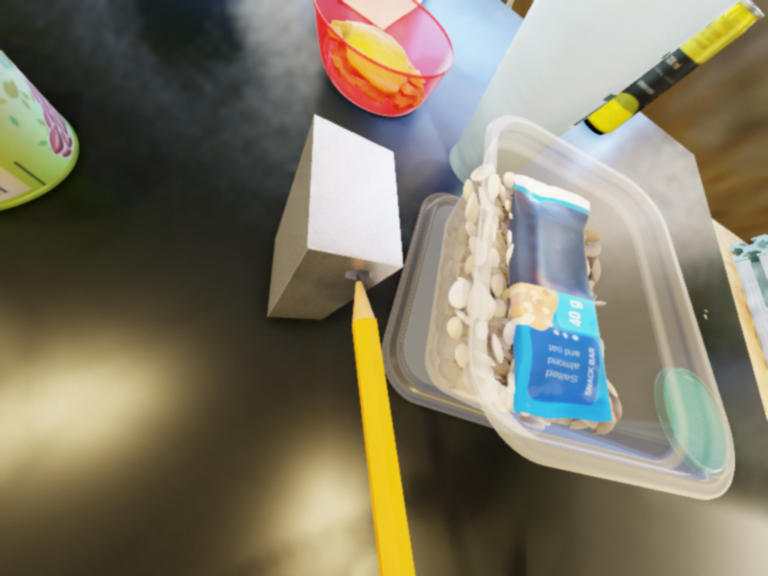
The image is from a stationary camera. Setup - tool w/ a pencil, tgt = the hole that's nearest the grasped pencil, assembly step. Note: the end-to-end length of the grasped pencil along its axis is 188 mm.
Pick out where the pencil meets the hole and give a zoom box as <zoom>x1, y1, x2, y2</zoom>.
<zoom>300, 250, 420, 370</zoom>
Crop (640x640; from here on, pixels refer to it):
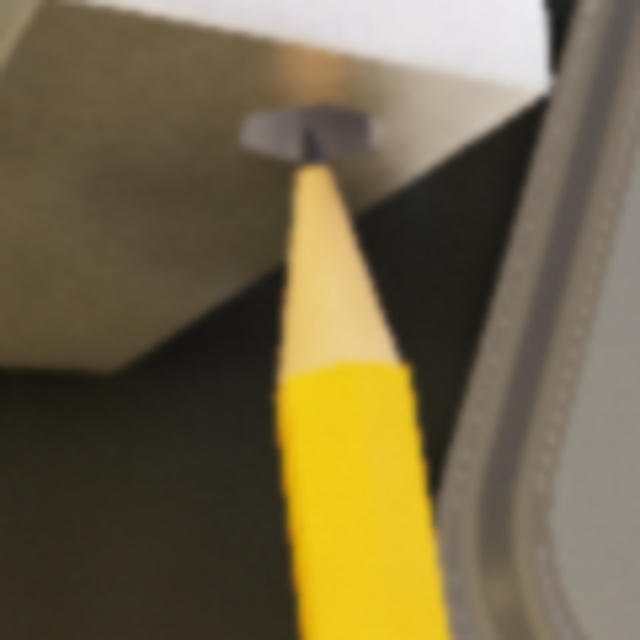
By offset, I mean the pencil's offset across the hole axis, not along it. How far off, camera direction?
2.5 mm too close to the camera.
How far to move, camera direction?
2.5 mm away from the camera.
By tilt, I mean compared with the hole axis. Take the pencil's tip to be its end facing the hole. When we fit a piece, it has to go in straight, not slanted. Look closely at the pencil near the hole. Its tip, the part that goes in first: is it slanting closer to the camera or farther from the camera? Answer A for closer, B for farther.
B
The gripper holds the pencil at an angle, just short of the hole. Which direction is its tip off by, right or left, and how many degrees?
Left, 6 degrees
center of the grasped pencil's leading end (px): (308,129)
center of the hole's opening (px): (313,134)
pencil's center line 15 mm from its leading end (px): (339,364)
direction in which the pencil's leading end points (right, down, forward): [-0.16, -0.92, 0.36]
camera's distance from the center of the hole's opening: 8.2 cm
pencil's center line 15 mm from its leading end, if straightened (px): (313,370)
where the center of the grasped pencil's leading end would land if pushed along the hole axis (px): (307,119)
